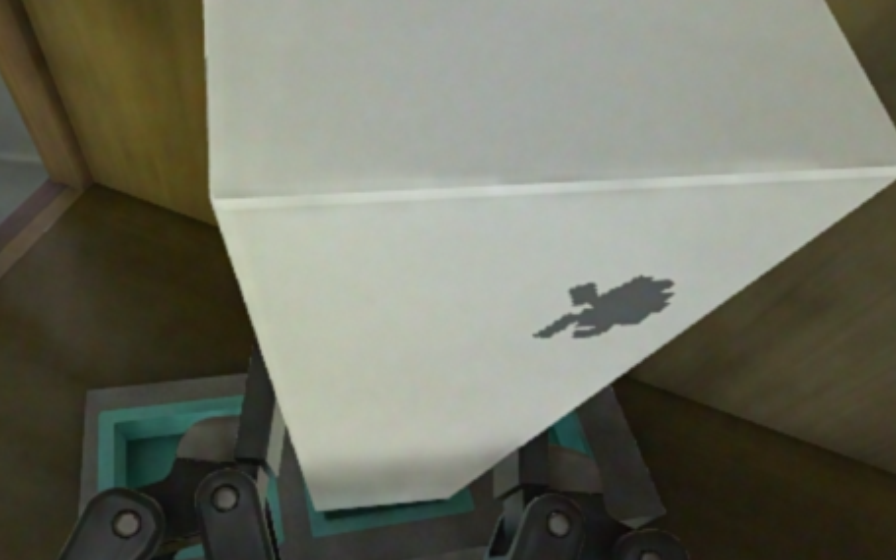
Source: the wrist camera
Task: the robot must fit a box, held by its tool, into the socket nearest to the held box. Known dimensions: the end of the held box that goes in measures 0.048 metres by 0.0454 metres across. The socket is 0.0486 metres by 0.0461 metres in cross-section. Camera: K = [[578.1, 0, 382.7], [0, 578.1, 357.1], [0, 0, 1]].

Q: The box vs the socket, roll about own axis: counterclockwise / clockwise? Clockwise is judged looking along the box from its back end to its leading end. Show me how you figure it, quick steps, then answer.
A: Across its leading end, its midline runs from (307, 446) to (440, 434)
Matched to the socket, that would run from (308, 450) to (439, 429)
So it's rolled about 4° clockwise
Final answer: Clockwise
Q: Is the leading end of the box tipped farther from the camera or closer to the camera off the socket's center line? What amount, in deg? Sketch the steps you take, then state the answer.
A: If it were straight, the box would be seen about 23° from end-on
It's seen about 13° from end-on
Its back end leans 23 - 13 = 10° closer to the camera, so its leading end points farther from the camera
Final answer: Farther, 10 degrees
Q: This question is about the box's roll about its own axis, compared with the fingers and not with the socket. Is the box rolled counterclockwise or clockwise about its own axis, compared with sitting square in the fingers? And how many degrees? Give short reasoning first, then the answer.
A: Across its leading end, its midline runs from (307, 446) to (440, 434)
Square in the fingers, that would run from (308, 434) to (440, 446)
So it's rolled about 10° counterclockwise
Final answer: Counterclockwise, 10 degrees
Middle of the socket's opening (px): (378, 448)
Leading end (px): (374, 440)
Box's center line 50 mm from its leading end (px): (385, 400)
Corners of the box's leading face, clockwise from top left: (304, 385), (431, 375), (449, 498), (311, 511)
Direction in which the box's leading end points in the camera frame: [-0.07, 0.36, 0.93]
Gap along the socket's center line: 5.2 mm
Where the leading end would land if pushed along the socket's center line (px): (373, 445)
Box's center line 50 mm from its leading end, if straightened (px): (394, 372)
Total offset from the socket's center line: 2.2 mm
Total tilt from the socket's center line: 10 degrees
